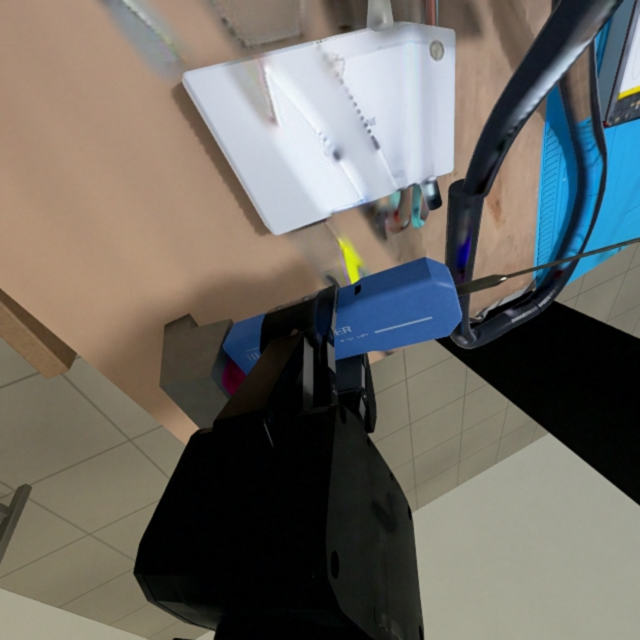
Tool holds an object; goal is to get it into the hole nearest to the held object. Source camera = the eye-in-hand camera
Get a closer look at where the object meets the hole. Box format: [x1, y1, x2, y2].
[110, 150, 430, 470]
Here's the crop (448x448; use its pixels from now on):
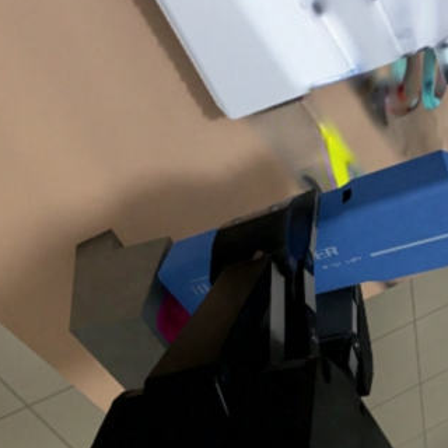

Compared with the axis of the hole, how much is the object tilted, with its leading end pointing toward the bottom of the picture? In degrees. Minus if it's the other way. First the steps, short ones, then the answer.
Leading end at (183, 282)
50 mm back along its center line: (275, 257)
If it were straight, that would be at (282, 260)
The difference has a component of 4.1 px toward the top of the picture
At about 2.22 px/mm, that's 4.1 / 2.22 = 1.8 mm
Its tail end leans asin(1.8 / 50) = 2° that way, so its leading end points toward the bottom of the picture
So: 2

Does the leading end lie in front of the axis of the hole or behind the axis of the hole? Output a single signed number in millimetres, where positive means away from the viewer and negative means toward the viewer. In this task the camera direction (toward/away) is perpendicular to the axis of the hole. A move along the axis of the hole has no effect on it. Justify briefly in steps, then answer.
Leading end at (183, 282), hole at (184, 327)
Gap along the axis ≈ 4.9 mm
Pushed straight in, it lands at (174, 284)
Its miss has a component of 1.9 px toward the viewer
Scale that way ≈ 0.98 px/mm
Offset = 1.9 / 0.98 = 1.9 mm
So: -1.9

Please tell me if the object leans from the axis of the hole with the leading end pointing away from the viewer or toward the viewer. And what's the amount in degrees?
away, 10 degrees

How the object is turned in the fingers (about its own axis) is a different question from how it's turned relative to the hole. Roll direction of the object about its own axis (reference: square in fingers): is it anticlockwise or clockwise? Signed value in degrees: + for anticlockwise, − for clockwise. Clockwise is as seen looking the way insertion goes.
0

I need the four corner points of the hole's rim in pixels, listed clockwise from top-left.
(173, 281), (205, 329), (195, 374), (158, 325)

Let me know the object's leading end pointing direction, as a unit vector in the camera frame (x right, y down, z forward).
[-0.90, 0.26, 0.36]
